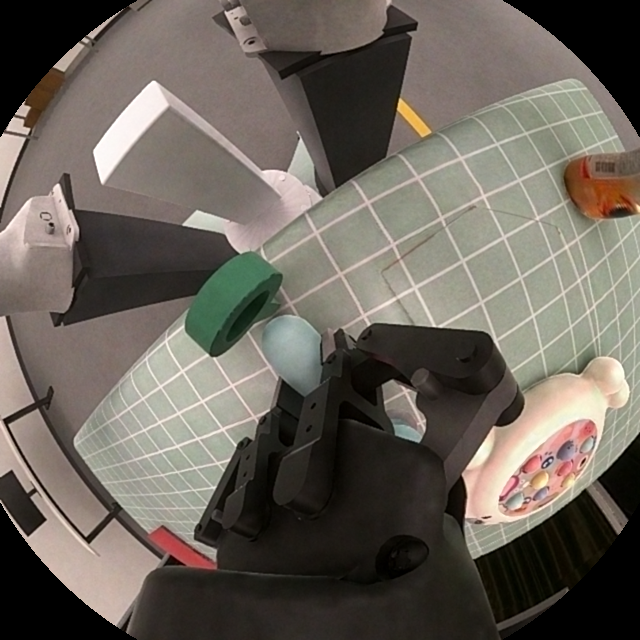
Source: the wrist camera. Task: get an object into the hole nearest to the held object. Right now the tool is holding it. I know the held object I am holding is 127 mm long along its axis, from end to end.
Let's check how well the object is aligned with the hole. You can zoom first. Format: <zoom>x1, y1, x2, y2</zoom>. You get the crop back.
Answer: <zoom>200, 230, 360, 390</zoom>
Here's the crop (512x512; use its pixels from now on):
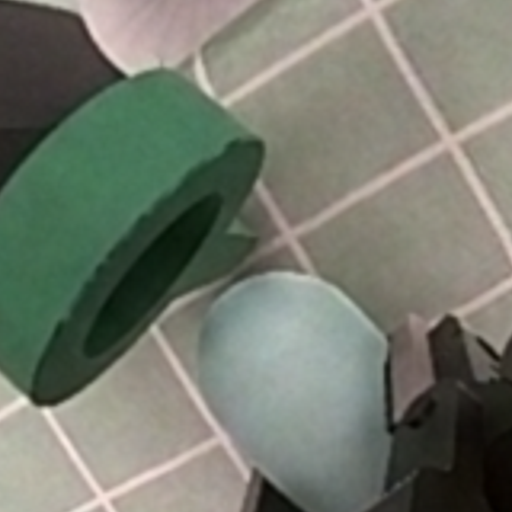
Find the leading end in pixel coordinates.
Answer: (224, 295)
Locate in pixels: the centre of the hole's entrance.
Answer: (154, 277)
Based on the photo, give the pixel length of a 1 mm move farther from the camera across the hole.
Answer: 1.2
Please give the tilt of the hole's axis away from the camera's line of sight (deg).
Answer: 77.7°
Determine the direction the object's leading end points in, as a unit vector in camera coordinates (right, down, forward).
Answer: [-0.67, -0.74, 0.09]
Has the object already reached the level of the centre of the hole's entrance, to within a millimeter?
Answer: No
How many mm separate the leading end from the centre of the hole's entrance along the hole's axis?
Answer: 11 mm
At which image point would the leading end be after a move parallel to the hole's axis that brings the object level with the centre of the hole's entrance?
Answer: (178, 255)
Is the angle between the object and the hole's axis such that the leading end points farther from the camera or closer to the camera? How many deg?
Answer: Farther, 4.4°
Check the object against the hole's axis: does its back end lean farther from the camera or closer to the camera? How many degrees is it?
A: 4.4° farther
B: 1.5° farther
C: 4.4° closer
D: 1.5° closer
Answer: C
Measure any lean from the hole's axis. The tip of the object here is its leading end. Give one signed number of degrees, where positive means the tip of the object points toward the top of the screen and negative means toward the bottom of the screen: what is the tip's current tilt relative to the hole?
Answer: 9.0
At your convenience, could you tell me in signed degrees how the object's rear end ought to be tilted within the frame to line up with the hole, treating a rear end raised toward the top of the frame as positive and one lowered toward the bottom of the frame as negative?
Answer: +9.0°
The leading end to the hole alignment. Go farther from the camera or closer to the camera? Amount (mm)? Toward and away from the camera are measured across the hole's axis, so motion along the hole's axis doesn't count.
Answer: Unclear from this view: somewhere between 12 mm closer and 0 mm. A closer look or another angle would help.
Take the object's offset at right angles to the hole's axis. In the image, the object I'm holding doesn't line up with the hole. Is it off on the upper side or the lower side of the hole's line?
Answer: upper
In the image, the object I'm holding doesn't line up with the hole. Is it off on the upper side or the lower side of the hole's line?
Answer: upper
